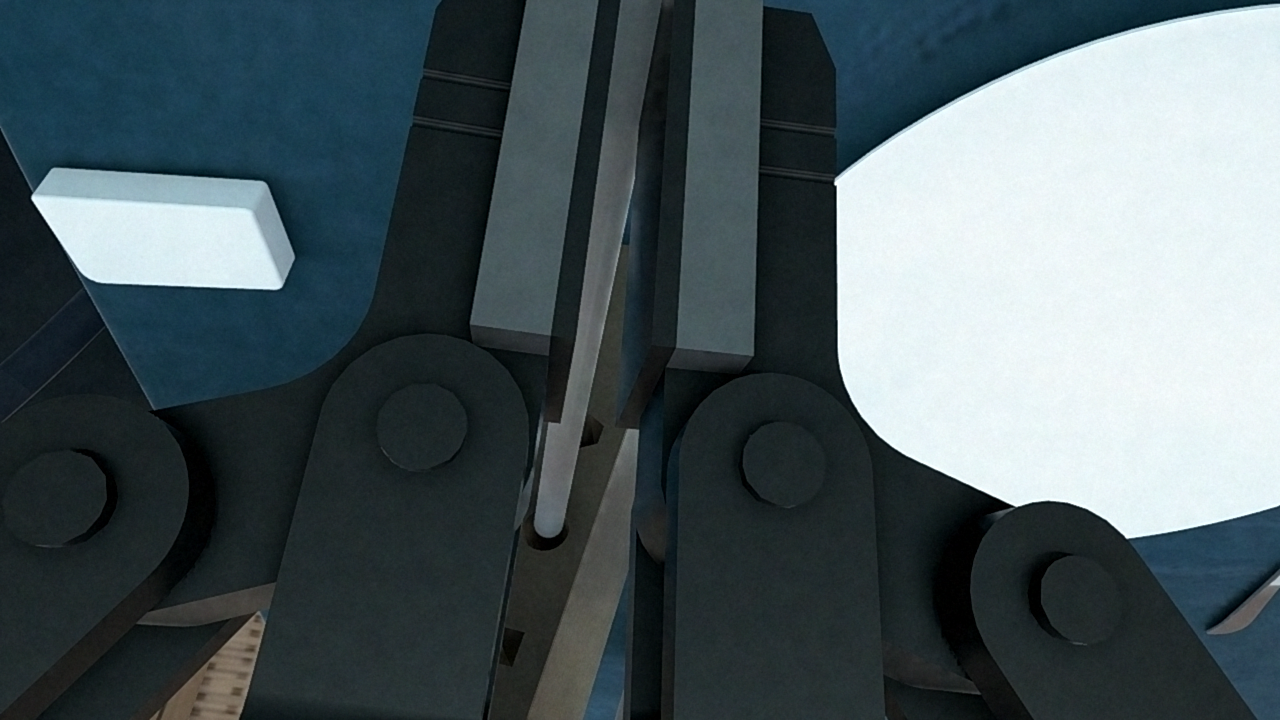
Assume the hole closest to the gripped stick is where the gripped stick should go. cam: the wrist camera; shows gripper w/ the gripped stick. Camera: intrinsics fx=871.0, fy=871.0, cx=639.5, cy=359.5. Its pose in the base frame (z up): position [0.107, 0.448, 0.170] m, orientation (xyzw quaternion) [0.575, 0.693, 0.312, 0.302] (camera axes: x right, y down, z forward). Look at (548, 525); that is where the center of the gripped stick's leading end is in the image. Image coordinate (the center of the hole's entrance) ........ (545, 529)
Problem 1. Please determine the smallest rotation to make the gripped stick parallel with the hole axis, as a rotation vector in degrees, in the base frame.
[1, -6, 12]
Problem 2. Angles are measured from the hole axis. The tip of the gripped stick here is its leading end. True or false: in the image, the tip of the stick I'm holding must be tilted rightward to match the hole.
True
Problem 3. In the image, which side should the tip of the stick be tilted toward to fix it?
Right
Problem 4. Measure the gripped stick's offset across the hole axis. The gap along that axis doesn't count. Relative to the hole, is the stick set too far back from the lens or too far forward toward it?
Too far forward toward the lens, 0.6 mm.
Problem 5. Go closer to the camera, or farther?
Farther.
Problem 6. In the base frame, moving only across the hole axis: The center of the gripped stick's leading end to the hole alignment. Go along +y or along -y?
-y
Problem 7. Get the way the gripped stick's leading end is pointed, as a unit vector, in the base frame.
[1.00, 0.00, -0.10]
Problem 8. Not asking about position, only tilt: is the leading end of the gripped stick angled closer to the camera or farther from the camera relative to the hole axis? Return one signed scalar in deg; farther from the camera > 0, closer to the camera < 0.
9
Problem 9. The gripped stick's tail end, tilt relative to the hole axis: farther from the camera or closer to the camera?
closer
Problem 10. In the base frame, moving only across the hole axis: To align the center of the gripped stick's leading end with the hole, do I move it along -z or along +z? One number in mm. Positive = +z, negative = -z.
-0.3
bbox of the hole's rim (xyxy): [522, 508, 569, 550]
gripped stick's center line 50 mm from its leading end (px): (568, 407)
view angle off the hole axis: 29 deg
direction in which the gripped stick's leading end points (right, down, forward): [-0.15, 0.53, 0.83]
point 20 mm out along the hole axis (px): (532, 479)
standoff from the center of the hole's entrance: 2.4 mm
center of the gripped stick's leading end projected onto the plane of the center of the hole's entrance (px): (549, 530)
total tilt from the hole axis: 13 deg
